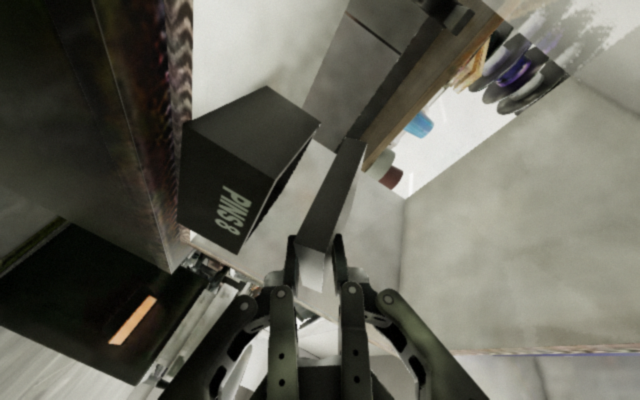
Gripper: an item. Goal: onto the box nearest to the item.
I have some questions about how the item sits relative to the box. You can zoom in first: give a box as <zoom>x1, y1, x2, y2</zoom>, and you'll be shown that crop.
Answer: <zoom>150, 30, 460, 340</zoom>
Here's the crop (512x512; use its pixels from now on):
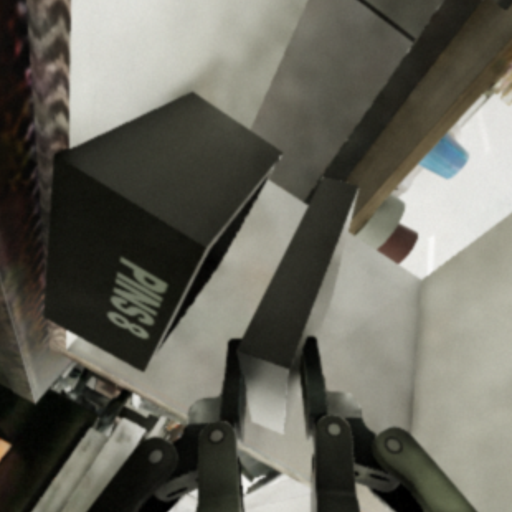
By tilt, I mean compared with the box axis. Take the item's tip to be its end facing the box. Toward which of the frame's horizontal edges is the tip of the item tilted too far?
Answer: Toward the bottom edge
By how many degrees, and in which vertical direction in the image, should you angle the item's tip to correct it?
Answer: 13° up
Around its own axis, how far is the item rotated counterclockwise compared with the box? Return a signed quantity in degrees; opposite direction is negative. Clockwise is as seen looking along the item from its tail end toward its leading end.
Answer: 16
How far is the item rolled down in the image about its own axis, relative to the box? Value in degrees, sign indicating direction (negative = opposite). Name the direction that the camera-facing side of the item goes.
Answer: 16
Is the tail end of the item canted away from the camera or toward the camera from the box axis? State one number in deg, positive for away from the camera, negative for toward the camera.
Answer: -19
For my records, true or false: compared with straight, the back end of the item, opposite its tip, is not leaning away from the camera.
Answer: True
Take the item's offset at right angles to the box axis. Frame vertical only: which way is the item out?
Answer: Toward the bottom
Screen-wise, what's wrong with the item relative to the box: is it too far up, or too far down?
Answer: It's too far down on the screen.
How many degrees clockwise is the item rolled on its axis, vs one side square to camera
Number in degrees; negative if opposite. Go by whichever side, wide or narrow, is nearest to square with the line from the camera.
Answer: 29
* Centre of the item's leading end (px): [284, 308]
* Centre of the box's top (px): [215, 259]
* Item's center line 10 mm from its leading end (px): [302, 314]
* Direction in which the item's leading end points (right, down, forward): [-0.93, -0.30, 0.20]
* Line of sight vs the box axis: 86°
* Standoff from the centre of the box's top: 44.8 mm
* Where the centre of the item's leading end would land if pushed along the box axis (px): [212, 263]
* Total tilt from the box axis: 23°
